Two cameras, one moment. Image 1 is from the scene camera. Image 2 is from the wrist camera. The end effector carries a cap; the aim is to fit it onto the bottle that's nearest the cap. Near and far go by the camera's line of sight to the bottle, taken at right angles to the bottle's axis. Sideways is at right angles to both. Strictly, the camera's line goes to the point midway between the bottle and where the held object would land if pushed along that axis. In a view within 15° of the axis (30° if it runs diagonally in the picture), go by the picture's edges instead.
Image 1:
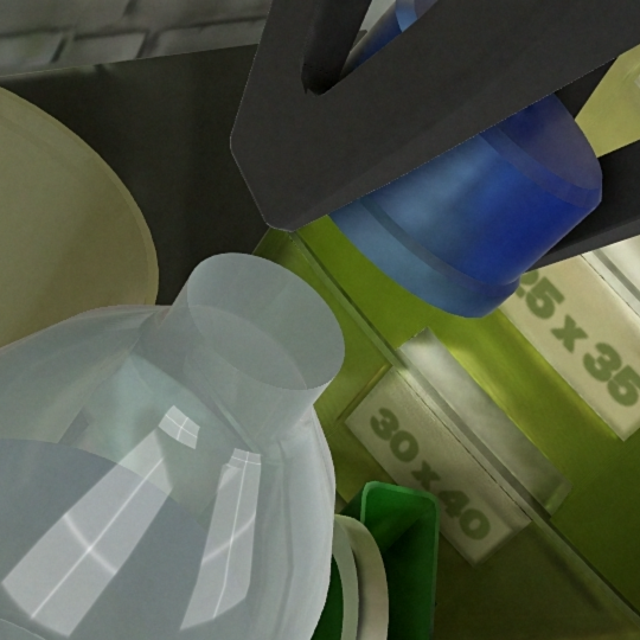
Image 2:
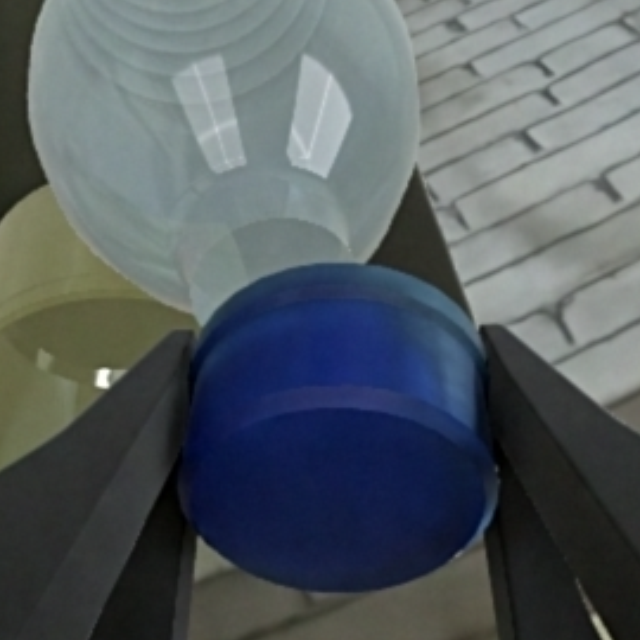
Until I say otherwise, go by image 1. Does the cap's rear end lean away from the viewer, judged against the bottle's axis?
Yes
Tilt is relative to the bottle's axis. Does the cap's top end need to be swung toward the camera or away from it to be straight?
The top end needs to be swung toward the camera.
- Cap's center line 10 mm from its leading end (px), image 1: (451, 150)
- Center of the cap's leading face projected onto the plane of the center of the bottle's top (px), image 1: (275, 371)
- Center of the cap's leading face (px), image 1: (396, 206)
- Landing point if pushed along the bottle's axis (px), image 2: (291, 236)
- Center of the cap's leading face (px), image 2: (339, 382)
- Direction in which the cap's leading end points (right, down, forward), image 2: [0.01, -0.45, 0.89]
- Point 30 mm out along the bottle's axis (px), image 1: (370, 172)
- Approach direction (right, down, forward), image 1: [-0.48, 0.57, 0.67]
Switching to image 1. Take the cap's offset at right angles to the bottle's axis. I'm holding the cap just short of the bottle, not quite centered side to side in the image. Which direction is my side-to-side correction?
Leftward.
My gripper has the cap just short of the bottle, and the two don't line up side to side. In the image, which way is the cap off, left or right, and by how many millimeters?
Right, 5.3 mm
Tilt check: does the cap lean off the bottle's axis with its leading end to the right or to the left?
Left
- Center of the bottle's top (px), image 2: (275, 291)
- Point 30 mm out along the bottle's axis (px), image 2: (313, 424)
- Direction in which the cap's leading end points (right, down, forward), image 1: [-0.63, 0.57, 0.52]
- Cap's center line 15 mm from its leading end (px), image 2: (338, 476)
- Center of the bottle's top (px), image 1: (267, 319)
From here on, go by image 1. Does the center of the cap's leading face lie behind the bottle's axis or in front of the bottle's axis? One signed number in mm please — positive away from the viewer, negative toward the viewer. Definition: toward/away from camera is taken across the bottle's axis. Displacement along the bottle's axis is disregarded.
-8.5
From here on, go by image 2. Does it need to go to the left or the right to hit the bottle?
left
